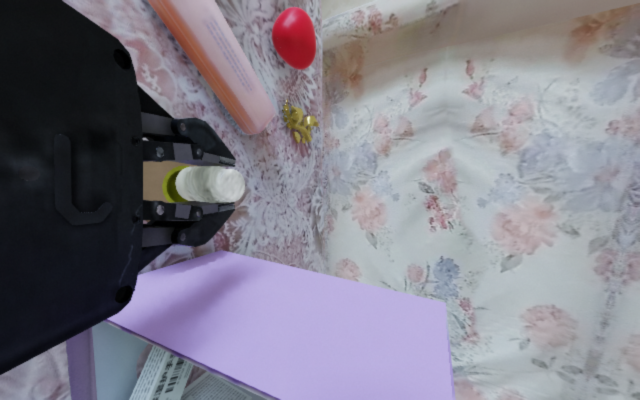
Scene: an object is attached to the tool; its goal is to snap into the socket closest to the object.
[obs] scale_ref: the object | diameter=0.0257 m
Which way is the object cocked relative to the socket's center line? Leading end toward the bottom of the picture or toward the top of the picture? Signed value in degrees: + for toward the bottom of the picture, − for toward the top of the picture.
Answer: 1
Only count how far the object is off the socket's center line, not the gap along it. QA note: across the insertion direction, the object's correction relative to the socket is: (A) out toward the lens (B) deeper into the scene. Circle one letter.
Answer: B
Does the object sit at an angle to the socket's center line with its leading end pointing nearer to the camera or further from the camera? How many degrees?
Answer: nearer, 2 deg
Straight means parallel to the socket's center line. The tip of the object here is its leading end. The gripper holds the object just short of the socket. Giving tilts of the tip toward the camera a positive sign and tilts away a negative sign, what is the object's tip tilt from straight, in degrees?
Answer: +2°
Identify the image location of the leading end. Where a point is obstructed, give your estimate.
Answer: [192, 183]
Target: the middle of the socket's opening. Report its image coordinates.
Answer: [185, 187]
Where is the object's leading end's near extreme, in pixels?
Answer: [174, 182]
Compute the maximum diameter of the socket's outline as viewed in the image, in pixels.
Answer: 36 px
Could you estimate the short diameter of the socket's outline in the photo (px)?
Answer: 35 px
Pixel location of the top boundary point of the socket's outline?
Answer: [187, 169]
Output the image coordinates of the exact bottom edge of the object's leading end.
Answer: [191, 201]
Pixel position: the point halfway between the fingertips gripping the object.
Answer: [215, 183]
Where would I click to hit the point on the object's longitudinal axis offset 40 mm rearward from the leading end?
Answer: [229, 185]
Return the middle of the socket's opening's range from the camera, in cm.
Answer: 21.8 cm
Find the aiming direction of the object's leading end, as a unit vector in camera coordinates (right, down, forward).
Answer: [-0.88, -0.06, 0.47]
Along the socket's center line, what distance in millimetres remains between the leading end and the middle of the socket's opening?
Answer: 25.1 mm
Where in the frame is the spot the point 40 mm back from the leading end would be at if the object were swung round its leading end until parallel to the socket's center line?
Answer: [227, 186]
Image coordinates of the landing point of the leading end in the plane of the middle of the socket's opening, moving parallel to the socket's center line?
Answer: [174, 182]
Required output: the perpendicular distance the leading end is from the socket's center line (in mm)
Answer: 9.9 mm
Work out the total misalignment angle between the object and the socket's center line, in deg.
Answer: 2 deg
